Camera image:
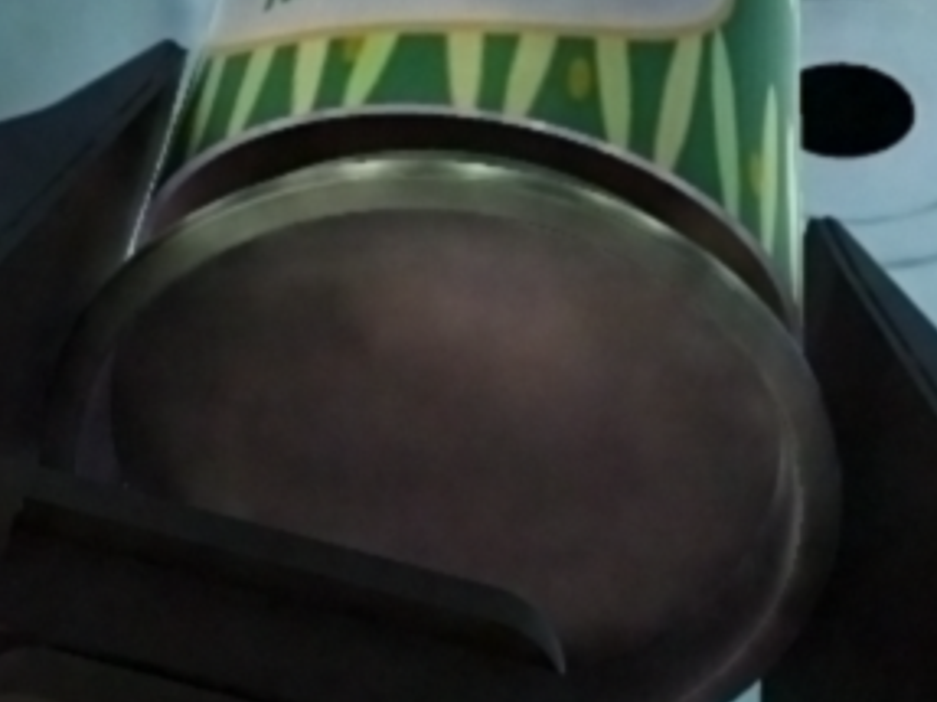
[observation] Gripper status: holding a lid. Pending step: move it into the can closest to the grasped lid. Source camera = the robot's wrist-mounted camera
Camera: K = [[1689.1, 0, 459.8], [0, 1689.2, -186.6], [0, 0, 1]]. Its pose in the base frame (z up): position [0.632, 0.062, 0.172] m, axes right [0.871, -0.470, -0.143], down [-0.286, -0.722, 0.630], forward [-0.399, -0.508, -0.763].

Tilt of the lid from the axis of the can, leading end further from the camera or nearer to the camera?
further
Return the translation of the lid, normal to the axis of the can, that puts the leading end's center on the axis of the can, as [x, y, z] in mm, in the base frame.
[-0.5, -1.0, 0.0]
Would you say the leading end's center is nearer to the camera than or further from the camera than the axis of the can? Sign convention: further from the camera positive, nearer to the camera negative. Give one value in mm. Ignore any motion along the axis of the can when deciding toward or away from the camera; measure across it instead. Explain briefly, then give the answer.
Leading end at [443, 424], can at [460, 328]
Gap along the axis ≈ 10.3 mm
Pushed straight in, it lands at [460, 321]
Its miss has a component of 6.7 px nearer to the camera
Scale that way ≈ 6.26 px/mm
Offset = 6.7 / 6.26 = 1.1 mm
Answer: -1.1
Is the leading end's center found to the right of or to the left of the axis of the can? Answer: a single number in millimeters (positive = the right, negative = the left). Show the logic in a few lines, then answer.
Leading end at [443, 424], can at [460, 328]
Gap along the axis ≈ 10.3 mm
Pushed straight in, it lands at [460, 321]
Its miss has a component of 1.7 px to the left
Scale that way ≈ 10.96 px/mm
Offset = 1.7 / 10.96 = 0.2 mm
Answer: -0.2
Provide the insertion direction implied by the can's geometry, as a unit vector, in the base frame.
[0.00, 0.00, -1.00]
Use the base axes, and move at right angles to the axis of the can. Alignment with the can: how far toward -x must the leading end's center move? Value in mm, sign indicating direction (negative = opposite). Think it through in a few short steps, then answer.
Move to the right ≈ 0.2 mm, along [0.83, -0.56, 0.00]
Move further from the camera ≈ 1.1 mm, along [-0.56, -0.83, 0.00]
x: 0.2 × 0.83 + 1.1 × -0.56 = -0.5 mm
Answer: +0.5
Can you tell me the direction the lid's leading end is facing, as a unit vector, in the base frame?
[-0.19, -0.21, -0.96]
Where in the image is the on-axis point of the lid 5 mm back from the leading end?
[438, 468]
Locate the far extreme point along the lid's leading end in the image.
[408, 657]
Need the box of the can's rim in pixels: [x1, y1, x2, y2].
[146, 113, 791, 499]
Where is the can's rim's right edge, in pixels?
[784, 387]
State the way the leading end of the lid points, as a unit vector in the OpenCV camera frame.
[0.07, -0.40, 0.91]
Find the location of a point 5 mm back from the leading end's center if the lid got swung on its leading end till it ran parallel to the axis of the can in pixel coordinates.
[434, 478]
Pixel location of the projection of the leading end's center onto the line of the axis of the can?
[443, 431]
